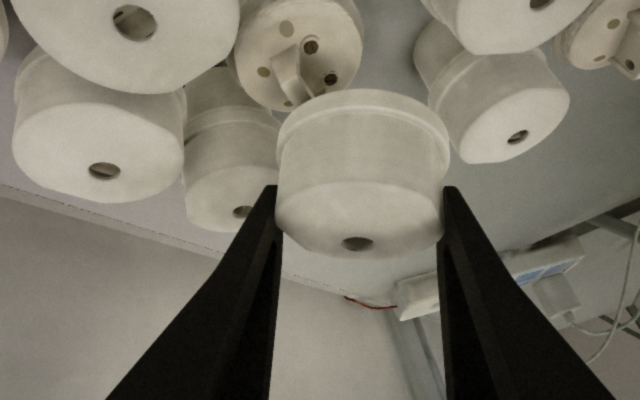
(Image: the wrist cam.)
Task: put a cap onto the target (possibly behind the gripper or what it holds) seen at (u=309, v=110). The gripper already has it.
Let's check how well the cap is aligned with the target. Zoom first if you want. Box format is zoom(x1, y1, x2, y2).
zoom(220, 30, 500, 310)
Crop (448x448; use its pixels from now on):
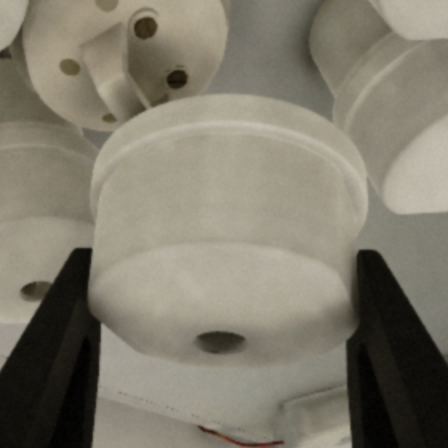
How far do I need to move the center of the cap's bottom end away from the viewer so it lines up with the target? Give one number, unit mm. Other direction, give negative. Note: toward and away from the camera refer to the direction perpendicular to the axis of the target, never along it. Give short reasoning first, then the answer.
Leading end at (226,192), target at (142,128)
Gap along the axis ≈ 16.4 mm
Pushed straight on, it lands at (202,131)
Its miss has a component of 24.1 px away from the viewer
Scale that way ≈ 3.51 px/mm
Offset = 24.1 / 3.51 = 6.9 mm
So: -6.9
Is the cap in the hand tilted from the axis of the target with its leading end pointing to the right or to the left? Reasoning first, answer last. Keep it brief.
Leading end at (226,192)
30 mm back along its center line: (221,336)
If it were straight, that would be at (280,328)
The difference has a component of 58.4 px to the left
At about 6.09 px/mm, that's 58.4 / 6.09 = 9.6 mm
Its rear end leans asin(9.6 / 30) = 19° that way, so its leading end points to the right
So: right
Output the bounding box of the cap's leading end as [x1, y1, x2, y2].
[93, 92, 366, 260]
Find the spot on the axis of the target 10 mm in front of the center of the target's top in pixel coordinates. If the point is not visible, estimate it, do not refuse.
(154,165)
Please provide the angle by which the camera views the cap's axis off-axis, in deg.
52°
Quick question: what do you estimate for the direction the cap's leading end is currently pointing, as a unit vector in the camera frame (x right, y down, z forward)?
[0.08, -0.86, 0.50]
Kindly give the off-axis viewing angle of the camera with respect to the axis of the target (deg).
46°
